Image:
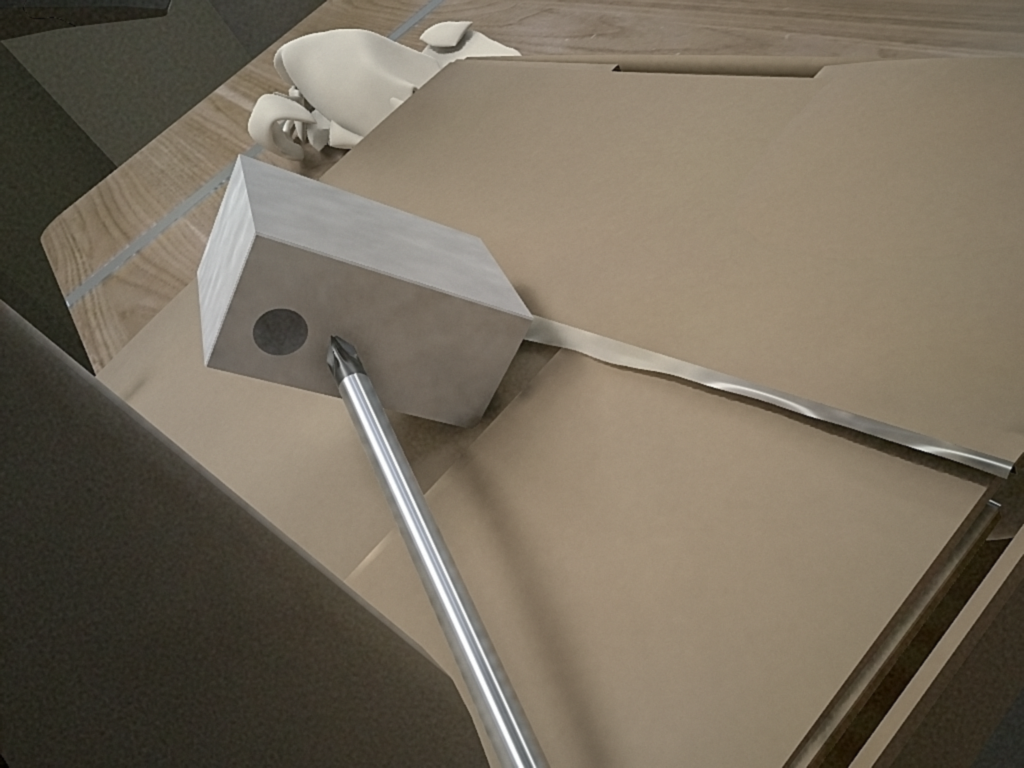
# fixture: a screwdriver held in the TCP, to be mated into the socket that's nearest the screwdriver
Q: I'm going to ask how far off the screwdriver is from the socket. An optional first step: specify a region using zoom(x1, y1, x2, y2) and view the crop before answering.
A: zoom(200, 250, 420, 470)
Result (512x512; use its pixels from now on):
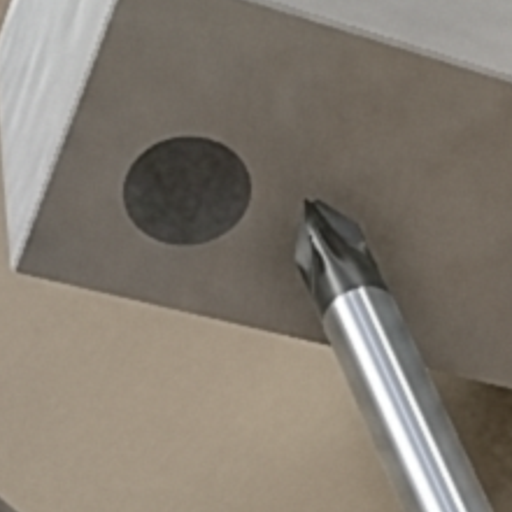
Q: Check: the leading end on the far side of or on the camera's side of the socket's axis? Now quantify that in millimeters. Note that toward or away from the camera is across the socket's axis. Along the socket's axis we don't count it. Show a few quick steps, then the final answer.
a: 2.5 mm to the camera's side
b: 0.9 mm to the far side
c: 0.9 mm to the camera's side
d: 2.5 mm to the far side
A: Leading end at [310, 205], socket at [187, 191]
Gap along the axis ≈ 2.6 mm
Pushed straight in, it lands at [305, 190]
Its miss has a component of 25.9 px away from the camera
Scale that way ≈ 10.27 px/mm
Offset = 25.9 / 10.27 = 2.5 mm
So: d
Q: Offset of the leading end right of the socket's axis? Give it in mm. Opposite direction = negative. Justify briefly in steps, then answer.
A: Leading end at [310, 205], socket at [187, 191]
Gap along the axis ≈ 2.6 mm
Pushed straight in, it lands at [305, 190]
Its miss has a component of 114.4 px right
Scale that way ≈ 12.07 px/mm
Offset = 114.4 / 12.07 = 9.5 mm
So: 9.5
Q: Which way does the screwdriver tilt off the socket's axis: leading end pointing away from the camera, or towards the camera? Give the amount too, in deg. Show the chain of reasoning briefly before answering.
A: If it were straight, the screwdriver would be seen about 31° from end-on
It's seen about 43° from end-on
Its rear end leans 43 - 31 = 12° away from the camera, so its leading end points towards the camera
So: Towards, 12°
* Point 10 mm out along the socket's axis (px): [200, 252]
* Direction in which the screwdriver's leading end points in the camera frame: [-0.40, -0.66, 0.63]
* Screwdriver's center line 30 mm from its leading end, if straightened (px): [372, 408]
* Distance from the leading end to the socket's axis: 9.8 mm
